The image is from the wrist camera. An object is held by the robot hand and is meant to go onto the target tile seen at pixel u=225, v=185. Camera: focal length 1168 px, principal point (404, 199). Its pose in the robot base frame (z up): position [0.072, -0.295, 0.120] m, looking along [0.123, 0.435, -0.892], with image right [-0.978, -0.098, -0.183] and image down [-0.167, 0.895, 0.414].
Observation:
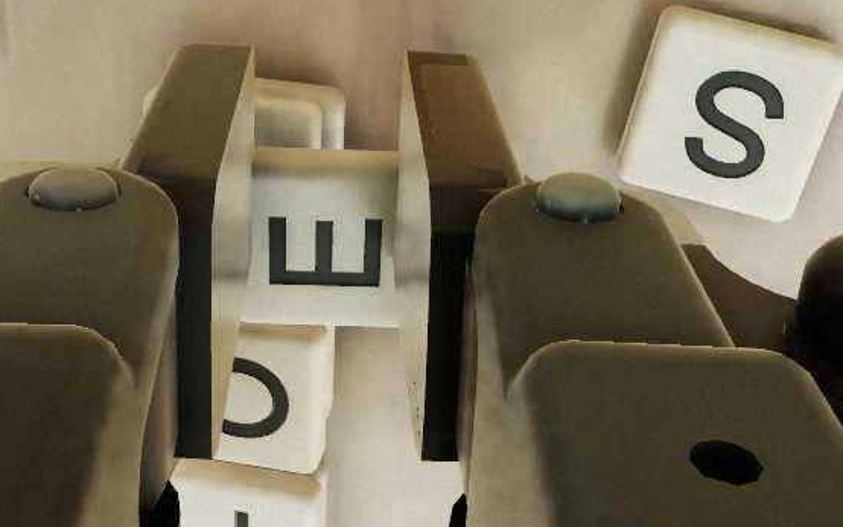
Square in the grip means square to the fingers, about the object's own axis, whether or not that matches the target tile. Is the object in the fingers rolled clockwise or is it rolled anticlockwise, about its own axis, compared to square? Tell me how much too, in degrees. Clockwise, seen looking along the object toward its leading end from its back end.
anticlockwise, 1 degree

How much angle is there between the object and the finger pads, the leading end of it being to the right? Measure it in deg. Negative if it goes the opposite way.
1

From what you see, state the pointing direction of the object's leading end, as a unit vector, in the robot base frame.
[0.21, -0.08, -0.97]

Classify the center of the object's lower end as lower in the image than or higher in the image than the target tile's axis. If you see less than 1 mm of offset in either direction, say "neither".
lower

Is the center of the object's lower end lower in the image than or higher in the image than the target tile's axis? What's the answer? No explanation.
lower

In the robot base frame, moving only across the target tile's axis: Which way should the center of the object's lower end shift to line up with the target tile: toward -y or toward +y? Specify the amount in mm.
0.0 mm

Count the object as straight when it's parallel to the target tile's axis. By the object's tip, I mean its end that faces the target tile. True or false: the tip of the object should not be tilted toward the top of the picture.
True

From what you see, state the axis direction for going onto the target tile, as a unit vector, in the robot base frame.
[0.00, 0.00, -1.00]

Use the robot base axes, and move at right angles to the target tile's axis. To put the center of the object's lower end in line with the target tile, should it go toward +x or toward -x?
+x

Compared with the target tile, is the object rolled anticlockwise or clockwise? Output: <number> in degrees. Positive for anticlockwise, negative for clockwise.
0

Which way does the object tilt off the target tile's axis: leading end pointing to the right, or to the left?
left

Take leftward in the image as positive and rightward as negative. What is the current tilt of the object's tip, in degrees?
12°

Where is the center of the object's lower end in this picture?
(328, 229)

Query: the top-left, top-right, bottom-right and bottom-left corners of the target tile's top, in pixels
(138, 92), (313, 113), (309, 274), (145, 251)

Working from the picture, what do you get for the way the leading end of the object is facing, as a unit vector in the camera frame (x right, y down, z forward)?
[-0.02, -0.51, 0.86]

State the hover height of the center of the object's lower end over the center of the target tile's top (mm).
5.8 mm

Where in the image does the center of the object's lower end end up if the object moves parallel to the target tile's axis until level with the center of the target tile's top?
(341, 205)

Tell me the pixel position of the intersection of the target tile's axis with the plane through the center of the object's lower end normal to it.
(207, 207)

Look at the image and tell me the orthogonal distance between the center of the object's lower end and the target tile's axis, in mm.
12.9 mm

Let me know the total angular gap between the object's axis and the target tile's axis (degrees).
13 degrees
